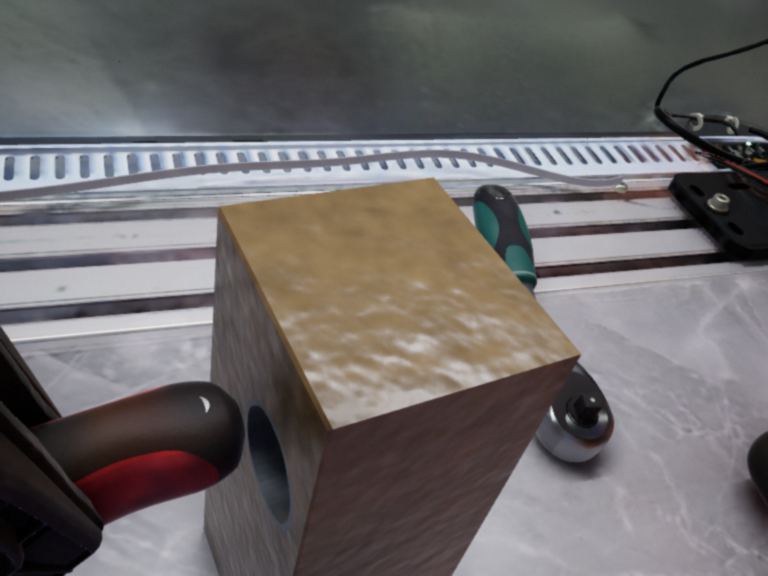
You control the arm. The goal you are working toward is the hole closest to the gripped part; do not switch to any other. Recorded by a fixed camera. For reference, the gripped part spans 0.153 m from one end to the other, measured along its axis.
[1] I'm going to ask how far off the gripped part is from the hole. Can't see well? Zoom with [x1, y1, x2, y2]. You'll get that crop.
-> [0, 186, 390, 576]
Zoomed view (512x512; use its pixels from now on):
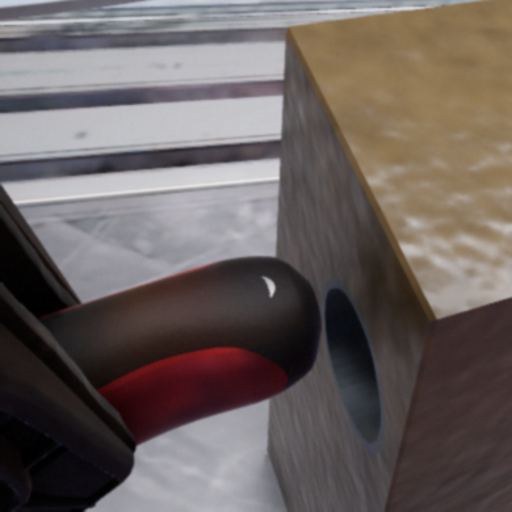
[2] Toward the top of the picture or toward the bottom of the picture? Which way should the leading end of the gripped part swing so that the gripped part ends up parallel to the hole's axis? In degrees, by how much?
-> 3° down
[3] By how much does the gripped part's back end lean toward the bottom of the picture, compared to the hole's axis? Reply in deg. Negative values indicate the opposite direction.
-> 3
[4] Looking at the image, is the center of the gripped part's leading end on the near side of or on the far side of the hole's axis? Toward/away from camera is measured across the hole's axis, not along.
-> Near side
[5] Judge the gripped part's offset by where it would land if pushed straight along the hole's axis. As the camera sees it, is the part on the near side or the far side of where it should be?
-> the near side
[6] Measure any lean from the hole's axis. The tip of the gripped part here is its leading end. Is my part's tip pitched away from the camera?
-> No.
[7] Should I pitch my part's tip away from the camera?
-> Yes.
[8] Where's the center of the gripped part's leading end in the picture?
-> (314, 305)
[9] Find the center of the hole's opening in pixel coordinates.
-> (351, 364)
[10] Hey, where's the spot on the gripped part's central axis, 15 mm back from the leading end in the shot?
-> (207, 341)
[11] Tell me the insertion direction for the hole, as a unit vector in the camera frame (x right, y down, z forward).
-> [0.87, -0.18, 0.45]
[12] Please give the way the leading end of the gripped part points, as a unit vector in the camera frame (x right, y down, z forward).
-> [0.89, -0.26, 0.38]
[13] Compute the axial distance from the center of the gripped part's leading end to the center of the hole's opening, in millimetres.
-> 4.0
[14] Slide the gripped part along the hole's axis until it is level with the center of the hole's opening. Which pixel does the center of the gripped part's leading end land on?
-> (341, 297)
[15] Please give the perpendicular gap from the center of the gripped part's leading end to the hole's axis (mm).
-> 10.3
